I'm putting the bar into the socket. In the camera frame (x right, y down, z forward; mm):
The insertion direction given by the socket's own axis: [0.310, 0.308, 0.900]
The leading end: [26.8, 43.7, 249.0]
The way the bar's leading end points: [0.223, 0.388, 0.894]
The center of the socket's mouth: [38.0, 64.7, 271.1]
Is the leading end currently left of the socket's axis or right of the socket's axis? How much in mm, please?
Left, 2 mm

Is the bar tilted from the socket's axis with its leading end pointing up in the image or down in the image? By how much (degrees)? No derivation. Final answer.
Down, 4°

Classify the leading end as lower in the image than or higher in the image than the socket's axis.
Higher

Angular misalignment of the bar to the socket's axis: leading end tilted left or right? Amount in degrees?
Left, 5°
